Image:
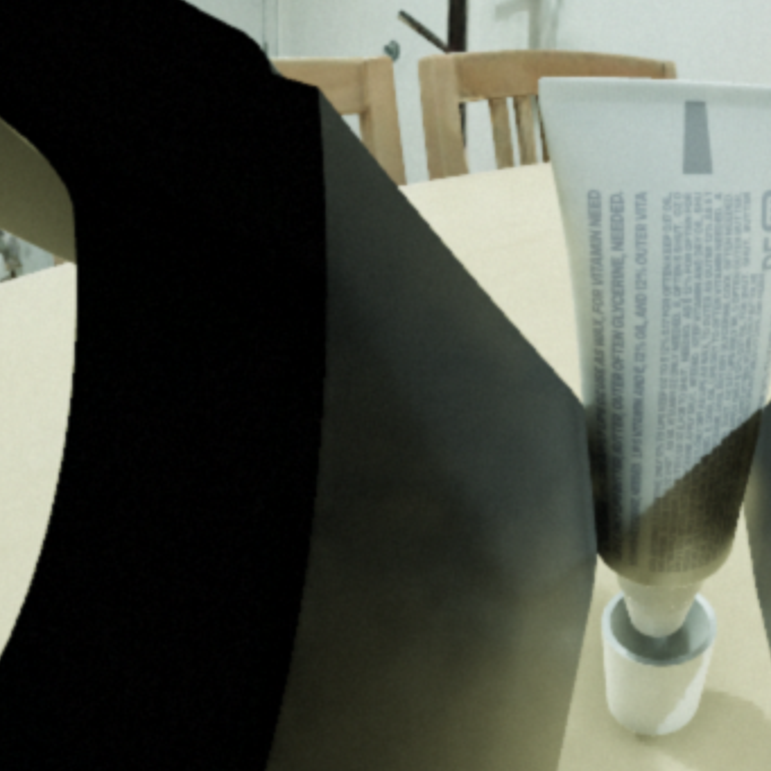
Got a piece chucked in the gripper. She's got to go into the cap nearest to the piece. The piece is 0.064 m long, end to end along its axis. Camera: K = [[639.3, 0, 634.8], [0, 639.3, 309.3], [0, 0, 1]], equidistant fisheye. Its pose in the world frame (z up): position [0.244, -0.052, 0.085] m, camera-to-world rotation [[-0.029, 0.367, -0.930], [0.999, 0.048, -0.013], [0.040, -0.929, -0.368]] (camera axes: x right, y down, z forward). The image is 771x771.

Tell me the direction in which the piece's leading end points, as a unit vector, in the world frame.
[-0.07, 0.01, -1.00]

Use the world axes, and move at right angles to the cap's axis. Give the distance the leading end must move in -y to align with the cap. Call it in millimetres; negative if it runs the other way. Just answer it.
-0.5

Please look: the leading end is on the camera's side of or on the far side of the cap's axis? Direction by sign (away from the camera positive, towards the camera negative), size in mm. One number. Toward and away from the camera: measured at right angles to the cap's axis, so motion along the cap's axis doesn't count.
-0.2

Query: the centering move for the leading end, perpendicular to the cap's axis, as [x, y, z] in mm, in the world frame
[-0.2, 0.5, 0.0]

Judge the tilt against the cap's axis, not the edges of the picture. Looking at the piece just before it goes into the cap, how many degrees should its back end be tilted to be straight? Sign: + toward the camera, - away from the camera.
-4.3°
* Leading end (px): (656, 618)
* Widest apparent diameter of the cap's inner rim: 99 px
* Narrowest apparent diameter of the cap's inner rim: 72 px
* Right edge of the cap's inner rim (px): (709, 625)

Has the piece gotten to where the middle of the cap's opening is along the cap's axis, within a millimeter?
Yes
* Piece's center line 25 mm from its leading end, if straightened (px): (670, 464)
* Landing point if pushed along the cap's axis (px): (656, 622)
